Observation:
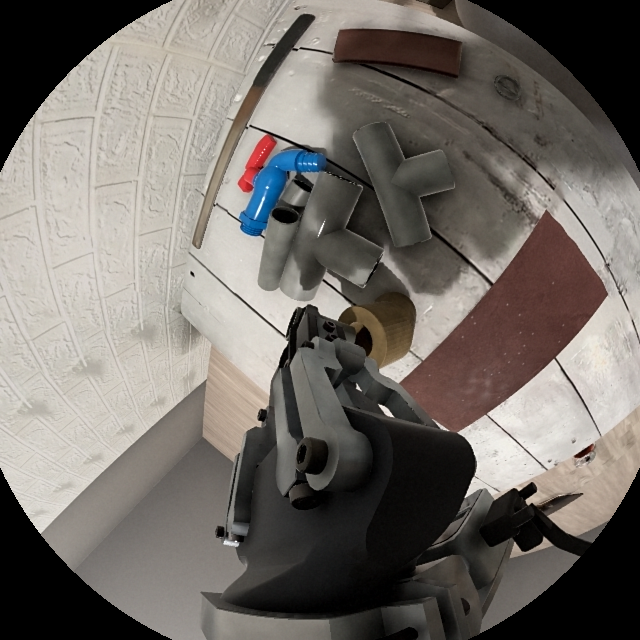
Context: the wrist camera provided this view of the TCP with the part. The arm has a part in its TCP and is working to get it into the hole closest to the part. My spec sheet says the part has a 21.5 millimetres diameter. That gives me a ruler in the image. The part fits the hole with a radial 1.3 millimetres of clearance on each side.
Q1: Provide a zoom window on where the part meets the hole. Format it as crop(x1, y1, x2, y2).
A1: crop(270, 290, 390, 410)
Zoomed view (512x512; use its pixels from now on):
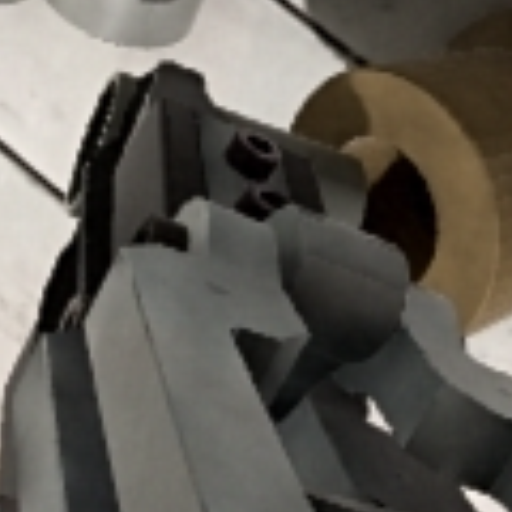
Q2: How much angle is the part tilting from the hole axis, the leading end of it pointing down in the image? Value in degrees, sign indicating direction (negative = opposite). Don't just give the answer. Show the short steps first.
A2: Leading end at [332, 225]
30 mm back along its center line: [144, 160]
If it were straight, that would be at [169, 272]
The difference has a component of 119.1 px up in the image
At about 7.35 px/mm, that's 119.1 / 7.35 = 16.2 mm
Its rear end leans asin(16.2 / 30) = 33° that way, so its leading end points down in the image
=> 33
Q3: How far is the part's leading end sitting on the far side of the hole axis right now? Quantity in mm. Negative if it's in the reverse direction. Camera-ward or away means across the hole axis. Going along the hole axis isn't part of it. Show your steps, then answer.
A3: Leading end at [332, 225], hole at [376, 216]
Gap along the axis ≈ 6.8 mm
Pushed straight in, it lands at [364, 215]
Its miss has a component of 11.8 px away from the camera
Scale that way ≈ 4.6 px/mm
Offset = 11.8 / 4.6 = 2.6 mm
=> 2.6
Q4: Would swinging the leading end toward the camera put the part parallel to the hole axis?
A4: No
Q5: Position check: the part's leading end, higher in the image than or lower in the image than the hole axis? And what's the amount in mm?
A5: Higher, 0.7 mm
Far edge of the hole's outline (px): [325, 232]
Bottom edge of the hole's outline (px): [399, 293]
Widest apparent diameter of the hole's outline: 159 px
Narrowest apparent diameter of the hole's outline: 112 px
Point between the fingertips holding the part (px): [141, 131]
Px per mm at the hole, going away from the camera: 4.7
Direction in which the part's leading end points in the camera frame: [0.92, 0.33, 0.23]
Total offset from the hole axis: 2.7 mm
